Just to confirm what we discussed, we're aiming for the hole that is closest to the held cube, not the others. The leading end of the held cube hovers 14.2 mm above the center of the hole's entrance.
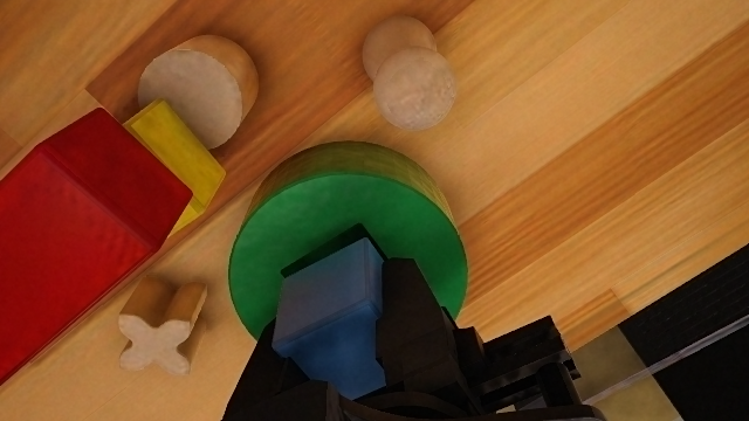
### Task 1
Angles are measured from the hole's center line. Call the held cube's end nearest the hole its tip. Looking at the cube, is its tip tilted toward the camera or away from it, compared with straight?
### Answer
toward
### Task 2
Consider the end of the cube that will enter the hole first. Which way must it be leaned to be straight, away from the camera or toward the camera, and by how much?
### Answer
Away from the camera, 5.4°
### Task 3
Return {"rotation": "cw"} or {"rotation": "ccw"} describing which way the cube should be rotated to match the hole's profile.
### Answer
{"rotation": "ccw"}
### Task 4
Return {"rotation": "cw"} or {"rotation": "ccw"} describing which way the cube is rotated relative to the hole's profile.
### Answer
{"rotation": "cw"}
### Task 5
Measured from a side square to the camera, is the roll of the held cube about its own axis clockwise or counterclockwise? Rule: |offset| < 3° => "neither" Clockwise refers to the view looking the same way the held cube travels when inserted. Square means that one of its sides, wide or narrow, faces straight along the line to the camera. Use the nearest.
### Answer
counterclockwise
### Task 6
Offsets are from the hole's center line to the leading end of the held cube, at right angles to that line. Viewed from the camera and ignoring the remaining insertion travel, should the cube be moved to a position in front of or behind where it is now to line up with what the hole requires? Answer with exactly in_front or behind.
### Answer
behind
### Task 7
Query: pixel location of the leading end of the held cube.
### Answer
(351, 293)
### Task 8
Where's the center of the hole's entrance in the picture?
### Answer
(349, 284)
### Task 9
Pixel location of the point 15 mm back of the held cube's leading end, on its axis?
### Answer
(351, 327)
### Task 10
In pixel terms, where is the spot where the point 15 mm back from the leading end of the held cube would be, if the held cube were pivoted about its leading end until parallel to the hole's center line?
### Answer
(351, 323)
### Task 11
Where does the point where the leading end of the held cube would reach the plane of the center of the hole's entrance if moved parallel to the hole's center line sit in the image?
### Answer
(351, 268)
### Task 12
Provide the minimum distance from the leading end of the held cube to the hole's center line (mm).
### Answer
5.9
